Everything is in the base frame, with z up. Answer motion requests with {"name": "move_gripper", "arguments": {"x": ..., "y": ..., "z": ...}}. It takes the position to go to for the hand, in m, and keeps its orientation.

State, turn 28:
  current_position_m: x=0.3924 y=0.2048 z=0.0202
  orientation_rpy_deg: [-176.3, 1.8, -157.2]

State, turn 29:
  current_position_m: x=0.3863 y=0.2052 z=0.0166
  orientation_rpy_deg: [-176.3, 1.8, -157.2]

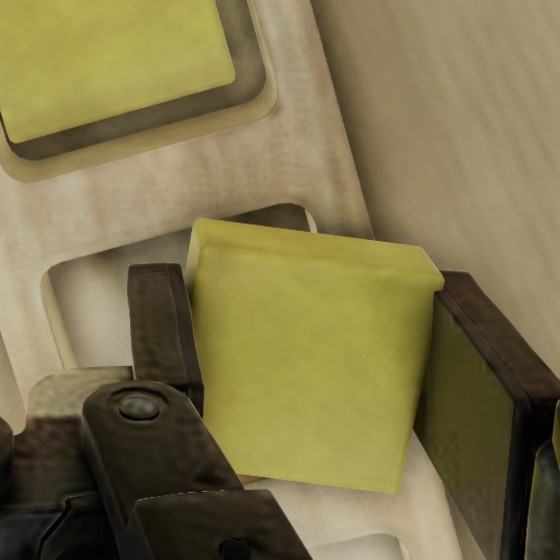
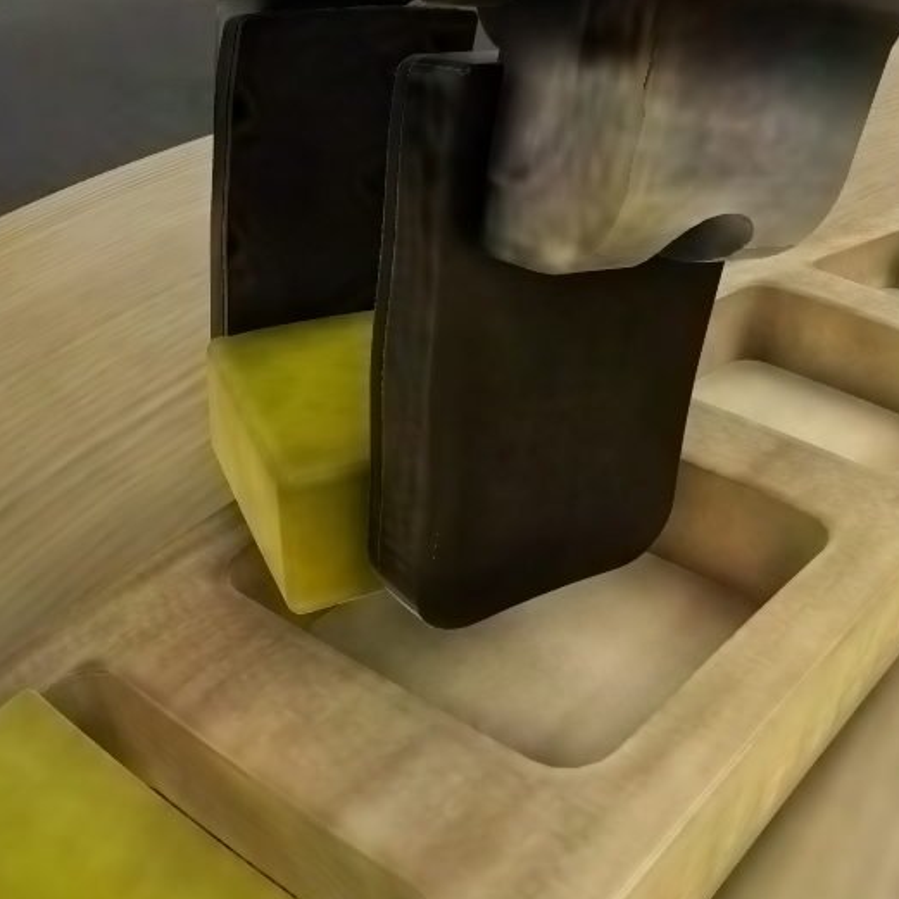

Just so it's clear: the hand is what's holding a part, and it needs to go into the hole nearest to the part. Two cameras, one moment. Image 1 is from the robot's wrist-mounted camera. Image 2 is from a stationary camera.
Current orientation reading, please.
[-176.3, 1.8, -157.2]
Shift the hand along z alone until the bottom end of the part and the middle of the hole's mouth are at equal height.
{"name": "move_gripper", "arguments": {"x": 0.3863, "y": 0.2052, "z": 0.0147}}
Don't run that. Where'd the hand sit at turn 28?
x=0.3924 y=0.2048 z=0.0202
